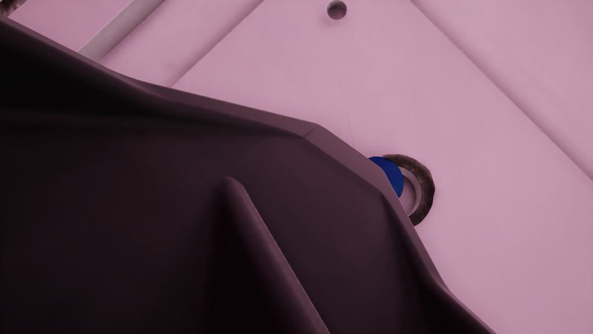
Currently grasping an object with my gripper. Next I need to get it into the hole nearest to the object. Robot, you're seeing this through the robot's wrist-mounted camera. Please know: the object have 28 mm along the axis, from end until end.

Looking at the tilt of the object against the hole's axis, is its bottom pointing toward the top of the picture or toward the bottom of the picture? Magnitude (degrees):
Unclear from this view: somewhere between 28.0° up and 20.0° down. I'd look again from closer, or from another side.
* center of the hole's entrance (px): [394, 192]
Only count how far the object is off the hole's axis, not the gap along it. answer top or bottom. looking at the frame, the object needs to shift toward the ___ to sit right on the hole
bottom
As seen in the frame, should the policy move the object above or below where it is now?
Below
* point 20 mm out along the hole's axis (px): [404, 182]
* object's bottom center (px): [379, 181]
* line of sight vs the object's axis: 22.4°
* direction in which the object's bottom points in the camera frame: [0.46, -0.12, 0.88]
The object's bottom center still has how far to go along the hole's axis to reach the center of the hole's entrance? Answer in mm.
Can't tell exactly when looking along the axis: roughly 0 to 11 mm. A look from the side would help.
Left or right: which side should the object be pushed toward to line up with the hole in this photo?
right
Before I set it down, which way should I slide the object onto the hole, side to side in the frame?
Right
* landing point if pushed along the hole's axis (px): [378, 183]
